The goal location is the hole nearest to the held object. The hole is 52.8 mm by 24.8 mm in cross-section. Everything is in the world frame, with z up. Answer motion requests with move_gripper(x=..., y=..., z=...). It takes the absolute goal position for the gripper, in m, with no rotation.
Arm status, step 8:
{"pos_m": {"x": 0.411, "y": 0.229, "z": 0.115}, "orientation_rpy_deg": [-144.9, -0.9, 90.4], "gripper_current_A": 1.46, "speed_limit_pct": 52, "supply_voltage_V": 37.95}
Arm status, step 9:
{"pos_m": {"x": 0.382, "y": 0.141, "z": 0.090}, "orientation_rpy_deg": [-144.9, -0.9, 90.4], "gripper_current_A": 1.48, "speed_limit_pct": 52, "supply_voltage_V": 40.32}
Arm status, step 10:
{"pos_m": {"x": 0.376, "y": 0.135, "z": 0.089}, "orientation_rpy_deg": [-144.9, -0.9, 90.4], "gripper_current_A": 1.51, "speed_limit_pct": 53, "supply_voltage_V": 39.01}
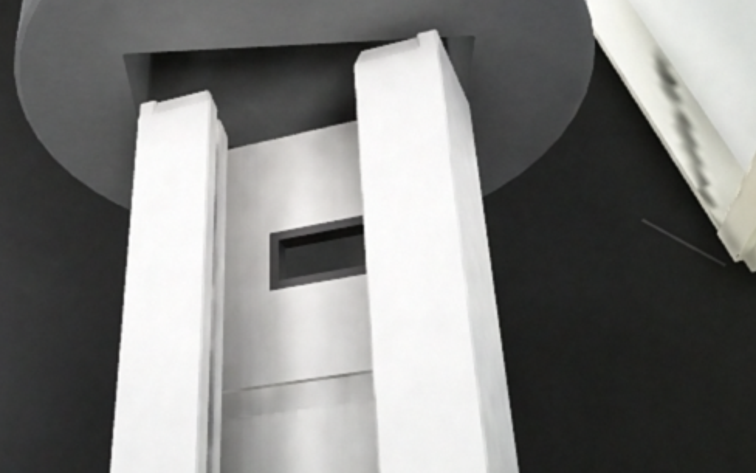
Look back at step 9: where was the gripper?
{"x": 0.382, "y": 0.141, "z": 0.090}
